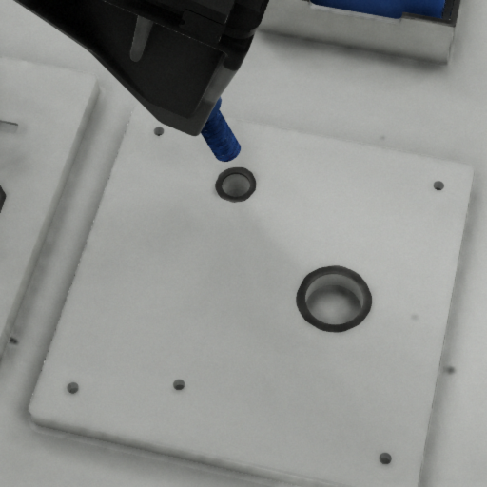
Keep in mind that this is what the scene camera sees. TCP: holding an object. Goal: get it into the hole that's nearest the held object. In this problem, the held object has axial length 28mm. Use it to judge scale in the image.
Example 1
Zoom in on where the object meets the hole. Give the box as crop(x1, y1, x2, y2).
crop(170, 100, 280, 210)
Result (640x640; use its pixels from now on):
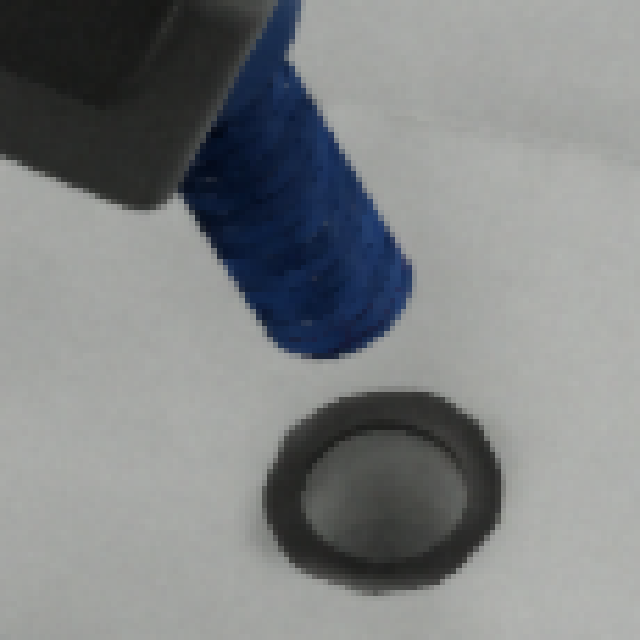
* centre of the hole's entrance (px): [384, 491]
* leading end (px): [340, 301]
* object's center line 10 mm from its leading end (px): [259, 183]
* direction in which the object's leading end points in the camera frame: [0.39, 0.54, 0.75]
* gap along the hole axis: 18.2 mm
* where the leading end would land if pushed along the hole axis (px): [350, 488]
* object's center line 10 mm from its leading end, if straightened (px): [333, 191]
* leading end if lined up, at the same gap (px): [375, 303]
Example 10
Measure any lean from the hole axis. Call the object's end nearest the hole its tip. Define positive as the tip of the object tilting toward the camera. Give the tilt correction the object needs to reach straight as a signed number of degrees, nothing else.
-8
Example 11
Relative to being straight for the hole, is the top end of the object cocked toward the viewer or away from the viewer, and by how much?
Away from the viewer, 8°
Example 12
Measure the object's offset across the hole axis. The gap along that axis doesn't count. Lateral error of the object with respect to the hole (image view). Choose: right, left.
Left
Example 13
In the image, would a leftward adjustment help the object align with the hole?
No
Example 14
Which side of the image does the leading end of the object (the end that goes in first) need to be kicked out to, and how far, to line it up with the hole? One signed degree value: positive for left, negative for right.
22°
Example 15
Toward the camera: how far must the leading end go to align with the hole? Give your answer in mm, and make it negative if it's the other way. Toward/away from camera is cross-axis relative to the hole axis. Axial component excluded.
0.3
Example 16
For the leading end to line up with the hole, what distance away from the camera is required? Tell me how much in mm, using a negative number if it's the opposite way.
-0.3
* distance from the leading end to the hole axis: 1.8 mm
